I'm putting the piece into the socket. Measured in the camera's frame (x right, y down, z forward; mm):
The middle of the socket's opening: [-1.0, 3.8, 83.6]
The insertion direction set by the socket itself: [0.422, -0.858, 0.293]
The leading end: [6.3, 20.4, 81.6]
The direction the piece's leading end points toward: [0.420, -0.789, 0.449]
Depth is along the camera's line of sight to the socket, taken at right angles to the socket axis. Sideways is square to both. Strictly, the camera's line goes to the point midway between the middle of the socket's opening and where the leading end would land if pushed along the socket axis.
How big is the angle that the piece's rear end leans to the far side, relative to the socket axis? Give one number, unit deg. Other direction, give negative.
-10
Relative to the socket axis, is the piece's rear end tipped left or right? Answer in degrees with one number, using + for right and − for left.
-1
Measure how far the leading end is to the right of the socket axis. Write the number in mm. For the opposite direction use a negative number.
13.6
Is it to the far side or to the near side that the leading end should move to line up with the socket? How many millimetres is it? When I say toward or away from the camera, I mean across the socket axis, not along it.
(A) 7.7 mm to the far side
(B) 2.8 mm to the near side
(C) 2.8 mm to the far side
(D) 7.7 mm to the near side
B
